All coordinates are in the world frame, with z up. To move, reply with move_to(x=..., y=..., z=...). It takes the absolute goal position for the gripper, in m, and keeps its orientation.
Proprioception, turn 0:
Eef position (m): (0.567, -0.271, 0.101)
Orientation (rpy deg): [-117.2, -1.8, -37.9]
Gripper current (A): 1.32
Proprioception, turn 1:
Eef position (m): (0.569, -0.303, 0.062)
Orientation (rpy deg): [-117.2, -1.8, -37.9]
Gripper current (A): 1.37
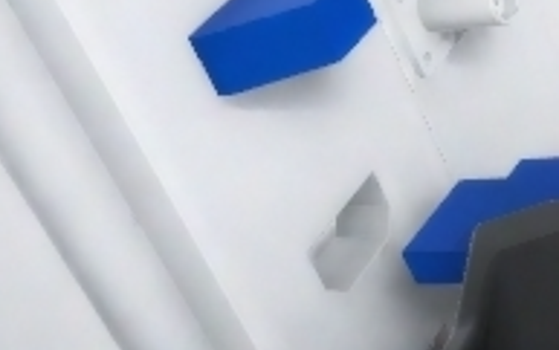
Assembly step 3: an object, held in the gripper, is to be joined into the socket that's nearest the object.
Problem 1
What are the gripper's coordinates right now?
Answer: (0.569, -0.303, 0.062)
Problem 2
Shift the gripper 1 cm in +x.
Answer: move_to(x=0.579, y=-0.303, z=0.062)
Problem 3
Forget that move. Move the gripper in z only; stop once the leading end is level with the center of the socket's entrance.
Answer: move_to(x=0.569, y=-0.303, z=0.050)
